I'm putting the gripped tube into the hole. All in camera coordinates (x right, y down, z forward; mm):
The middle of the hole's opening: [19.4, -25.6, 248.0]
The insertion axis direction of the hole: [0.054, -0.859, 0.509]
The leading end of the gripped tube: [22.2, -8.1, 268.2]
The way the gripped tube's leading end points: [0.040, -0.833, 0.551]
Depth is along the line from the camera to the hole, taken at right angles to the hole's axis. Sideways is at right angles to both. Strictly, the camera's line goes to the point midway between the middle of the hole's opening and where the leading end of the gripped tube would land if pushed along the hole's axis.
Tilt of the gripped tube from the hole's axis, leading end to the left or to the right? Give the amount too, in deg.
Left, 1°
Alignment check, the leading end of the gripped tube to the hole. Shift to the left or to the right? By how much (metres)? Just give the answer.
Left, 0.0014 m
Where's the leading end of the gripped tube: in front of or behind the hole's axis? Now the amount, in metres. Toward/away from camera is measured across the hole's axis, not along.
Behind, 0.0264 m
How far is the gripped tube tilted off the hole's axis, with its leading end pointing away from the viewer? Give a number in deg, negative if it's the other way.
3
